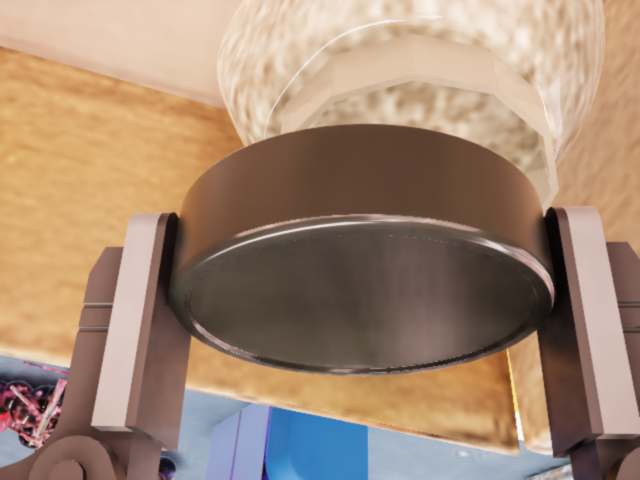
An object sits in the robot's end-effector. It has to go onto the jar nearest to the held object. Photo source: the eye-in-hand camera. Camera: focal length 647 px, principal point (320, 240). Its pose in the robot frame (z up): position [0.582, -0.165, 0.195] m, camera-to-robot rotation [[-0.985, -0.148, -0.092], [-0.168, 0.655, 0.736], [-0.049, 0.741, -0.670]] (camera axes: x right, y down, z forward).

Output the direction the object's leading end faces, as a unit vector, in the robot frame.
[0.07, -0.21, -0.97]
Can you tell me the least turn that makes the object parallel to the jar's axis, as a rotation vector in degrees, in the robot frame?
[12, 4, 0]
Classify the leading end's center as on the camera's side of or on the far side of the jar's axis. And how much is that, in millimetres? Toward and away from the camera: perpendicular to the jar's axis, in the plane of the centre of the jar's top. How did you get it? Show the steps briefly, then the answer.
Leading end at (358, 236), jar at (411, 196)
Gap along the axis ≈ 16.0 mm
Pushed straight on, it lands at (359, 178)
Its miss has a component of 19.7 px towards the camera
Scale that way ≈ 3.57 px/mm
Offset = 19.7 / 3.57 = 5.5 mm
So: 5.5 mm to the camera's side
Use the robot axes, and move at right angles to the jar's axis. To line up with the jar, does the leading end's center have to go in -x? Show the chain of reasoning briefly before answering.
Move right ≈ 10.6 mm, along [-0.97, -0.26, 0.00]
Move away from the camera ≈ 5.5 mm, along [-0.26, 0.97, 0.00]
x: 10.6 × -0.97 + 5.5 × -0.26 = -11.7 mm
So: Yes
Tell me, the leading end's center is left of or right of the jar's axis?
Left
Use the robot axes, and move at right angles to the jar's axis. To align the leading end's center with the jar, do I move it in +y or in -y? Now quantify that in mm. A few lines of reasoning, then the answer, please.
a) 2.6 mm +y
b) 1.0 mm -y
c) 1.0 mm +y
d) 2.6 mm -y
Move right ≈ 10.6 mm, along [-0.97, -0.26, 0.00]
Move away from the camera ≈ 5.5 mm, along [-0.26, 0.97, 0.00]
y: 10.6 × -0.26 + 5.5 × 0.97 = 2.6 mm
So: a
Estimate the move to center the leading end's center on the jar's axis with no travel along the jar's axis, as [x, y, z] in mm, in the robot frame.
[-11.7, 2.6, 0.0]
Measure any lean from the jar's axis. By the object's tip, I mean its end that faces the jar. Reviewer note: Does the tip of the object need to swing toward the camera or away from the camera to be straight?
The tip needs to swing 13° away from the camera.
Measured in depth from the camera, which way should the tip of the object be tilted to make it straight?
Away from the camera
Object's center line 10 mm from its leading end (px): (359, 284)
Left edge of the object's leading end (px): (186, 242)
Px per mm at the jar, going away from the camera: 3.5
